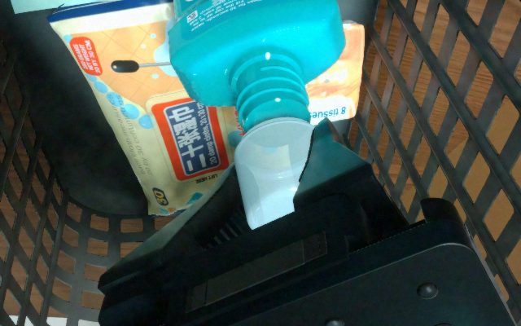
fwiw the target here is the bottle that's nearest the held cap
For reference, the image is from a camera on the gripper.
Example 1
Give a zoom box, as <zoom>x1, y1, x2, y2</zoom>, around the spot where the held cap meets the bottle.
<zoom>210, 80, 360, 230</zoom>
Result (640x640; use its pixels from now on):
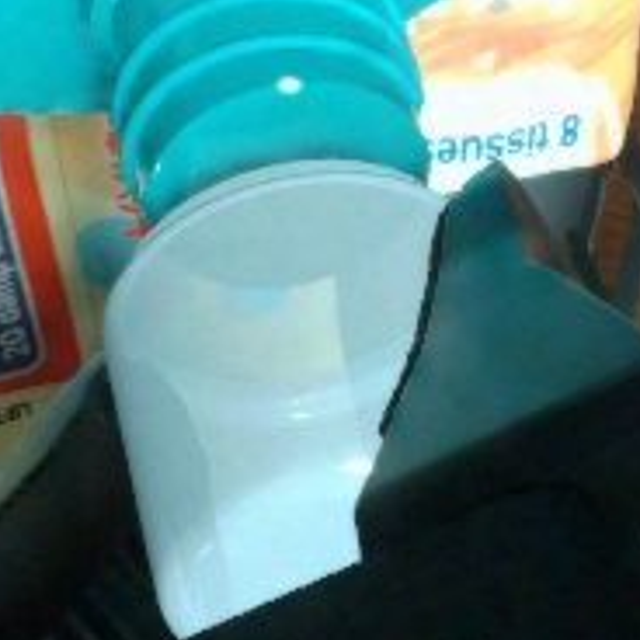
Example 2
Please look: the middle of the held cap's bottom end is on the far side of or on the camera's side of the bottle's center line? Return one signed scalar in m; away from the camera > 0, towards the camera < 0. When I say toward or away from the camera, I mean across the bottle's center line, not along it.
0.0002
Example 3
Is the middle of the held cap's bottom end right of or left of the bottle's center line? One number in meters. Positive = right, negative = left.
-0.0016
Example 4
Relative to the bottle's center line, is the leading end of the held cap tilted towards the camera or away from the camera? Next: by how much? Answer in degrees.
Towards, 3.3°
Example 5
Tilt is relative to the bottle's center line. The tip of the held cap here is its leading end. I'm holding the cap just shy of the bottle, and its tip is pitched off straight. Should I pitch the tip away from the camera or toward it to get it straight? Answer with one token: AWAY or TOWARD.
AWAY
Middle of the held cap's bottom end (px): (291, 276)
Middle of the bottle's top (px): (290, 197)
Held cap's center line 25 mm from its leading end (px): (349, 512)
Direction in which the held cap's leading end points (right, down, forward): [-0.17, -0.79, 0.60]
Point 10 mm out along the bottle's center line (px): (310, 279)
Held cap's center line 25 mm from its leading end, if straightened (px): (346, 503)
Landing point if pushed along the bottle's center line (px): (273, 203)
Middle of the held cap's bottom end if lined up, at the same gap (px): (308, 271)
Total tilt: 3.3°
